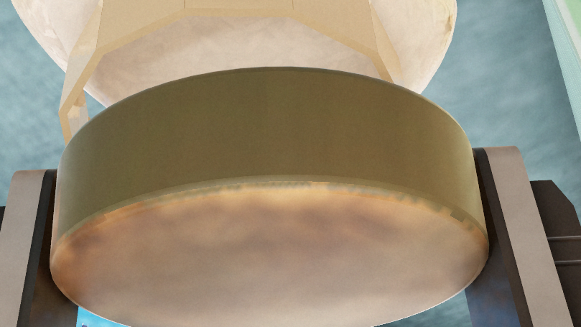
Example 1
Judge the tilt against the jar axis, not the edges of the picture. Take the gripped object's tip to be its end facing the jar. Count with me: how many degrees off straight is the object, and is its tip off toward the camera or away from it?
12 degrees, toward the camera.
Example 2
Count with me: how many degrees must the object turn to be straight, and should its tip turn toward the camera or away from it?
12 degrees, away from the camera.
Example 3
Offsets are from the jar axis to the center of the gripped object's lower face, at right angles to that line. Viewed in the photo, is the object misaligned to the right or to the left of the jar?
Right
